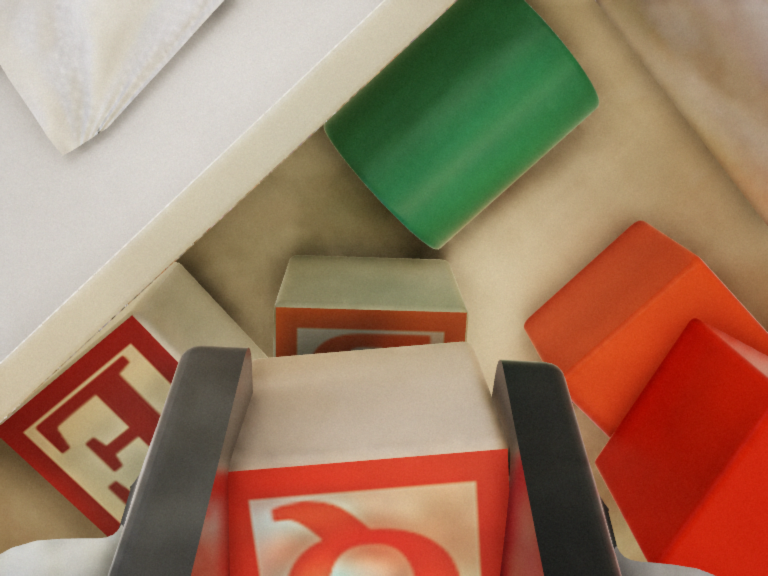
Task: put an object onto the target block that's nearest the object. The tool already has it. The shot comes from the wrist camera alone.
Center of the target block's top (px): (368, 397)
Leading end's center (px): (369, 450)
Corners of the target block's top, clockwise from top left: (272, 303), (470, 309), (457, 484), (272, 480)
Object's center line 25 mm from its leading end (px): (371, 561)
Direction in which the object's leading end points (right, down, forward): [-0.02, -0.29, 0.96]
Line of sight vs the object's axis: 28.2°
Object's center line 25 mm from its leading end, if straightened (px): (371, 562)
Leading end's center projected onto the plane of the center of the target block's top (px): (368, 399)
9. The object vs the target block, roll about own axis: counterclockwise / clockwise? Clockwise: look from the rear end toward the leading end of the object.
Counterclockwise
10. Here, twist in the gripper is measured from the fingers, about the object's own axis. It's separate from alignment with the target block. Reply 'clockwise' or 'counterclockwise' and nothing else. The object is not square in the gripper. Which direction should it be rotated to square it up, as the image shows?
clockwise
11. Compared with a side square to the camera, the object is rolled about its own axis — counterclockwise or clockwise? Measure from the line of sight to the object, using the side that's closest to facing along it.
Counterclockwise
